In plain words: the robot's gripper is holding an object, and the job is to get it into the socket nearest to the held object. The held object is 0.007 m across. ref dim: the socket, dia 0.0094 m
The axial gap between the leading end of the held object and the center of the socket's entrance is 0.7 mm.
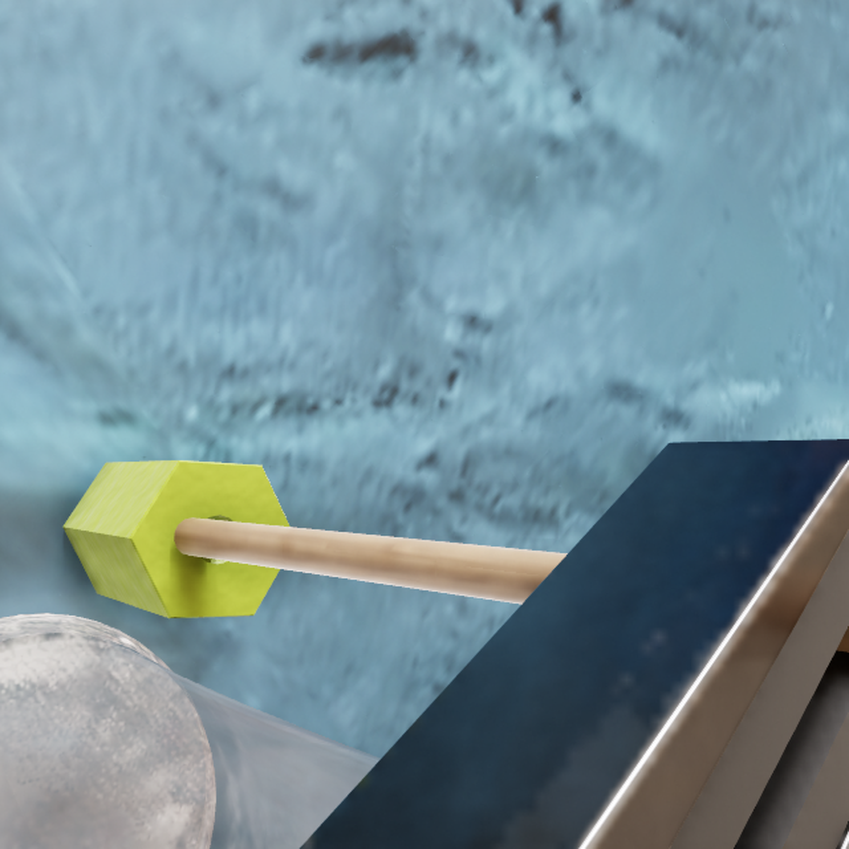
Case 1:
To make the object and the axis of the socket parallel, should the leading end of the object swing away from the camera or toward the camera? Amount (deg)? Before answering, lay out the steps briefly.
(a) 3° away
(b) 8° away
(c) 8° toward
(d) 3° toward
If it were straight, the object would be seen about 21° from end-on
It's seen about 29° from end-on
Its back end leans 29 - 21 = 8° away from the camera, so its leading end points toward the camera
=> b

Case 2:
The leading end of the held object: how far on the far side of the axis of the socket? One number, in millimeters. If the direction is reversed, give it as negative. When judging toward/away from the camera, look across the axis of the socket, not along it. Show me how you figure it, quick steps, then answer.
Leading end at (189, 536), socket at (218, 539)
Gap along the axis ≈ 0.7 mm
Pushed straight in, it lands at (187, 536)
Its miss has a component of 30.5 px toward the camera
Scale that way ≈ 5.0 px/mm
Offset = 30.5 / 5.0 = 6.1 mm
=> -6.1
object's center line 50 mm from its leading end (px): (354, 556)
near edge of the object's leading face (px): (172, 533)
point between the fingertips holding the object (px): (792, 575)
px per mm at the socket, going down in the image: 5.3
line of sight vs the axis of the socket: 23°
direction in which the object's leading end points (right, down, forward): [-0.67, 0.02, 0.74]
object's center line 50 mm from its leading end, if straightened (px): (313, 554)
